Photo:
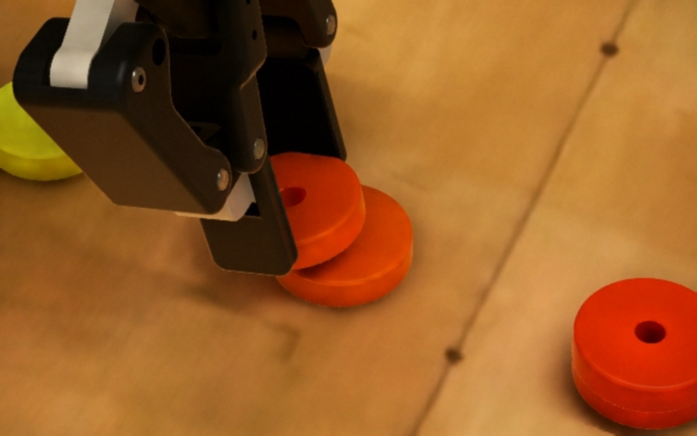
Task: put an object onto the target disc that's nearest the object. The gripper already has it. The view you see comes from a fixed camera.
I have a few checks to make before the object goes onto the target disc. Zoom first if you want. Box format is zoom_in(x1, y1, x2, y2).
zoom_in(80, 36, 480, 436)
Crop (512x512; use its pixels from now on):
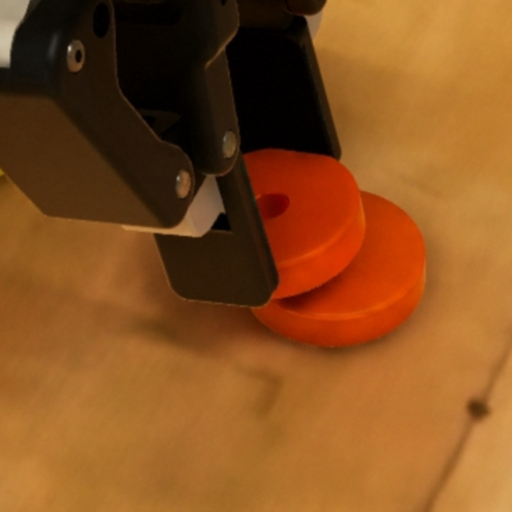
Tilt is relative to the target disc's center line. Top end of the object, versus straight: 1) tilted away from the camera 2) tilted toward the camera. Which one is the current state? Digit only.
1
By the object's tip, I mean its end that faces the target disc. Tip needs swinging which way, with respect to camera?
Away from the camera.
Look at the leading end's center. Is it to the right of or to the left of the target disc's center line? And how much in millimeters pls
11 mm left
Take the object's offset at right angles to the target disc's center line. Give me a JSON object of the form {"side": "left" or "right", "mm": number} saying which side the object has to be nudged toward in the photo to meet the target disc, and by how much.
{"side": "right", "mm": 11}
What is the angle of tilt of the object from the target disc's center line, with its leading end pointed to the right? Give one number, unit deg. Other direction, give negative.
8
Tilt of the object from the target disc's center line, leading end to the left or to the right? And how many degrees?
8 degrees right
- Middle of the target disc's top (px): [332, 249]
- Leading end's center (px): [277, 238]
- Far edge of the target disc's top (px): [330, 185]
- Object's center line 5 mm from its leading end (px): [273, 220]
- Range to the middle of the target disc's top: 56.1 cm
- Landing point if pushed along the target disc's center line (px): [278, 256]
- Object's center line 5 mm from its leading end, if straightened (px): [276, 220]
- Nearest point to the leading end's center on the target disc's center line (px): [332, 232]
